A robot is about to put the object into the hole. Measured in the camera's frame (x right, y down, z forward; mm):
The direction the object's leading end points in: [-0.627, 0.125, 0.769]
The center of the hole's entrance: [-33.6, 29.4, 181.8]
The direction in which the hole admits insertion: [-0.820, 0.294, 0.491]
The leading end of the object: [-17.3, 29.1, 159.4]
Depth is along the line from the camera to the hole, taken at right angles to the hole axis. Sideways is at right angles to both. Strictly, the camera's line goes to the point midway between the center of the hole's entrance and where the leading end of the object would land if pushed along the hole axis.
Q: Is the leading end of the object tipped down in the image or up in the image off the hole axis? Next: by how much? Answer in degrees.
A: Up, 8.3°

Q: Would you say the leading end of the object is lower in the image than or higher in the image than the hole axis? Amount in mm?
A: Lower, 6.8 mm

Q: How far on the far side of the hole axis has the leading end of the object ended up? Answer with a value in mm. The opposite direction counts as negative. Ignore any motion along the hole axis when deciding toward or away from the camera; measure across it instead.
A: -11.1

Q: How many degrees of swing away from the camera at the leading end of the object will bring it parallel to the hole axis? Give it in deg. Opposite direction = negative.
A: -20.3
